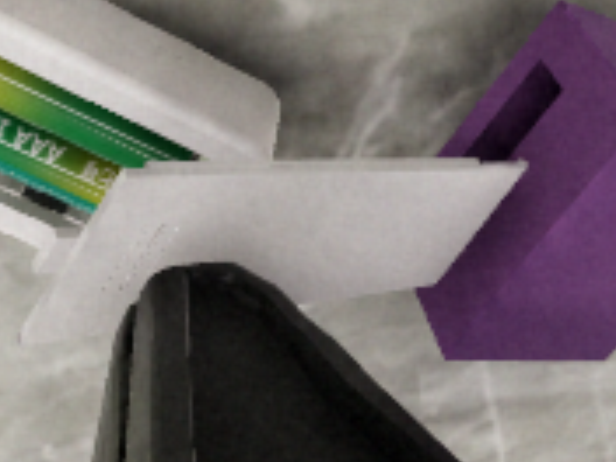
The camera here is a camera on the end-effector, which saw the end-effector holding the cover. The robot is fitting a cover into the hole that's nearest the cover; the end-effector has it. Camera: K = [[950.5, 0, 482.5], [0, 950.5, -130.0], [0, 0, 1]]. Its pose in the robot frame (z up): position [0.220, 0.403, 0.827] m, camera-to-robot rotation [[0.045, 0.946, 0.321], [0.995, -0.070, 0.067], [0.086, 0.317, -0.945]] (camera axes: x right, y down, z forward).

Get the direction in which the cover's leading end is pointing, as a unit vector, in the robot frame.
[0.47, 0.68, -0.57]
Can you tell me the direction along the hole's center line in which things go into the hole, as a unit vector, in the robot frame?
[0.55, 0.72, -0.43]
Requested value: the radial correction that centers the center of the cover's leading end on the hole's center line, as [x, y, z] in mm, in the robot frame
[-8.1, 1.3, -8.1]
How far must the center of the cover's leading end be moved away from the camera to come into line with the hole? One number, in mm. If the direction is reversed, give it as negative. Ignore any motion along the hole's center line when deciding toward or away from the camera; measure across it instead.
2.4
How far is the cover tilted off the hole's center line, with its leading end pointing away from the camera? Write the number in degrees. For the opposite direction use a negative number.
5
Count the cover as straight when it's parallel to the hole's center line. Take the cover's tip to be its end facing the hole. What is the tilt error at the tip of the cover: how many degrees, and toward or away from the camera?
5° away from the camera
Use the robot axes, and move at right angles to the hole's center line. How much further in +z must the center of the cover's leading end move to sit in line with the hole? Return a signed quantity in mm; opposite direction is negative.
-8.1
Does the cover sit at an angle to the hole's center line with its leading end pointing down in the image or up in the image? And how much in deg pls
7° up
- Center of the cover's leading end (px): [482, 222]
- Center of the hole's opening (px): [496, 142]
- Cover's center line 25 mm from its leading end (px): [351, 233]
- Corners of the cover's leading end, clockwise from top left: [524, 159], [531, 169], [442, 283], [436, 273]
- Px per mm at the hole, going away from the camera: 4.7
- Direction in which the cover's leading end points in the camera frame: [0.65, 0.21, 0.73]
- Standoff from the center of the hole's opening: 2.7 mm
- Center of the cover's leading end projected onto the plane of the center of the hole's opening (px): [495, 224]
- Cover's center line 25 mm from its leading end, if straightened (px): [344, 203]
